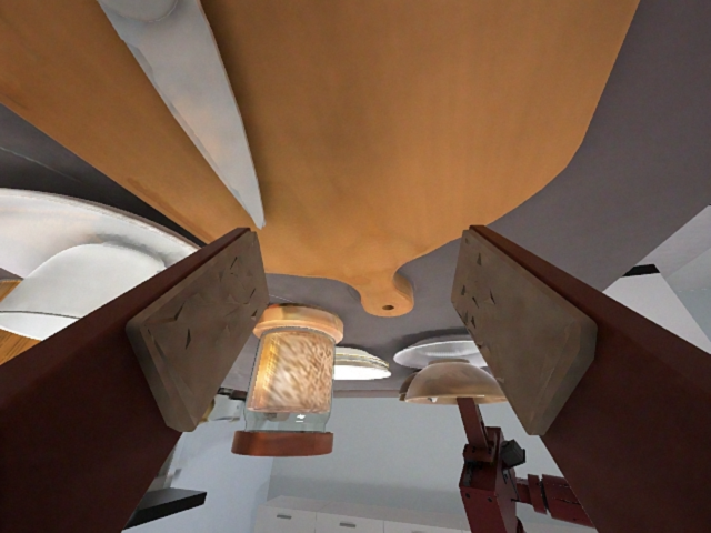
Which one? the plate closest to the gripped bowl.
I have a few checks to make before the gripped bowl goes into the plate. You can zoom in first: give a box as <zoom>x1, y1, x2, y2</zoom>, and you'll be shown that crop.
<zoom>320, 250, 540, 470</zoom>
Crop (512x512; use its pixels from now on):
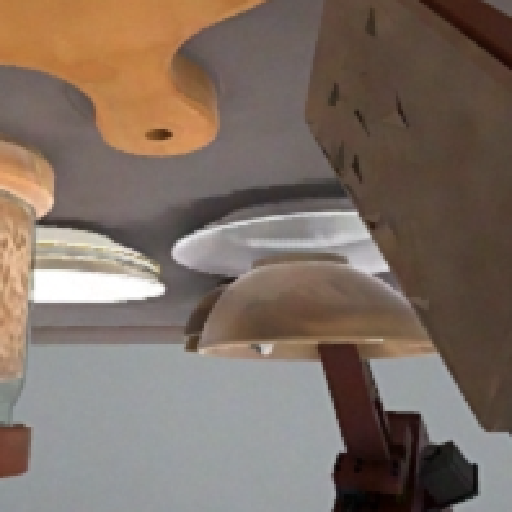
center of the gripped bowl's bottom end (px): [299, 263]
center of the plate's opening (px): [311, 252]
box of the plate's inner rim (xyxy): [176, 215, 464, 277]
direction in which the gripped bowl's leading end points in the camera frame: [0.02, -0.84, 0.54]
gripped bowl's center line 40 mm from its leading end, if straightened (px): [311, 335]
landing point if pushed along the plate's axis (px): [296, 248]

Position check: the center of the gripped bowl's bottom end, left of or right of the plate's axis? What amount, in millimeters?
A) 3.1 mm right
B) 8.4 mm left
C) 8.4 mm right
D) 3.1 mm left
B

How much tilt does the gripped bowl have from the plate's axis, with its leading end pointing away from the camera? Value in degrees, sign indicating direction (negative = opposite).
0
